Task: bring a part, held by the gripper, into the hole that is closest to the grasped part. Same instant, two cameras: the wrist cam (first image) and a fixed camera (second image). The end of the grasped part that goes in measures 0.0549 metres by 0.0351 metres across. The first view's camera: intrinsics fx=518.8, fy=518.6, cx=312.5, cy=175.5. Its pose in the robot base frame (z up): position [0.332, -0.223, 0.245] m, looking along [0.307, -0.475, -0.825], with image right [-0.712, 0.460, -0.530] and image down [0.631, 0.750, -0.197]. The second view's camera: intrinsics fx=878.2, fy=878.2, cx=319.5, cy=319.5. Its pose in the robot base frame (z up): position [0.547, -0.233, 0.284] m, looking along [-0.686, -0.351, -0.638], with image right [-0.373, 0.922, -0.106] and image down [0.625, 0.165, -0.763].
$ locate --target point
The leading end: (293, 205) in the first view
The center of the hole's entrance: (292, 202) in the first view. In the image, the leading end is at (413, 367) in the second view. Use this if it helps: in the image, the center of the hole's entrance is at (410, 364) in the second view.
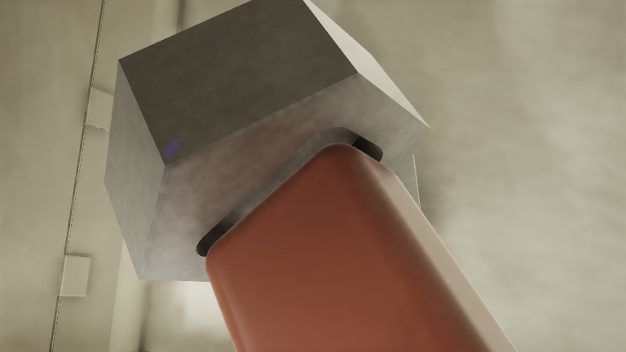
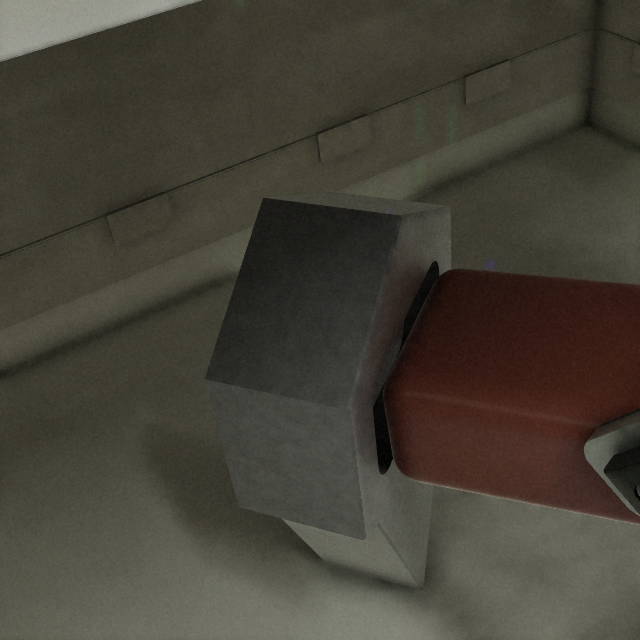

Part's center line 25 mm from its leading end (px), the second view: (507, 380)
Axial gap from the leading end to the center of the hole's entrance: 0.8 mm
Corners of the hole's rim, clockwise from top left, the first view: (183, 255), (330, 119), (391, 153), (264, 262)
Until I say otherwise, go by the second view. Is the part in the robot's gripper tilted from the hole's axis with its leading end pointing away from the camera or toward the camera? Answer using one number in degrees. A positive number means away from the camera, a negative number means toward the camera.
3
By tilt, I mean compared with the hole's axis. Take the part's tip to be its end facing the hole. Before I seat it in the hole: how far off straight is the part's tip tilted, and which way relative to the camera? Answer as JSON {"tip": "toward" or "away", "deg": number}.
{"tip": "away", "deg": 3}
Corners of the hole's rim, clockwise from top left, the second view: (438, 248), (441, 346), (380, 487), (370, 388)
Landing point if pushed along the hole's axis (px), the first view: (292, 203)
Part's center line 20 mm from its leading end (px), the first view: (323, 263)
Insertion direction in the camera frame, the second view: [-0.92, -0.17, 0.35]
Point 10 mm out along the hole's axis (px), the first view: (308, 230)
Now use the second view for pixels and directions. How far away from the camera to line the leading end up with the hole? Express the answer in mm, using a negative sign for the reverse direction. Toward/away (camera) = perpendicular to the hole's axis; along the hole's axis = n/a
-0.1
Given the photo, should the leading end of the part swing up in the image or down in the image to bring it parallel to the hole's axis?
Up
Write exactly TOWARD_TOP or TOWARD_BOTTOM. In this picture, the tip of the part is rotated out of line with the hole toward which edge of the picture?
TOWARD_BOTTOM
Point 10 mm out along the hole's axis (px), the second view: (447, 371)
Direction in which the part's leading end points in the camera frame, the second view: [-0.91, -0.11, 0.40]
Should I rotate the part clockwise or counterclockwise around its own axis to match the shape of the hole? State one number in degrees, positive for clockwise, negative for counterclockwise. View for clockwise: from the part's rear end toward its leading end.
-1
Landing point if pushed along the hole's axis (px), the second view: (410, 366)
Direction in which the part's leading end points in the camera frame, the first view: [-0.42, -0.73, 0.53]
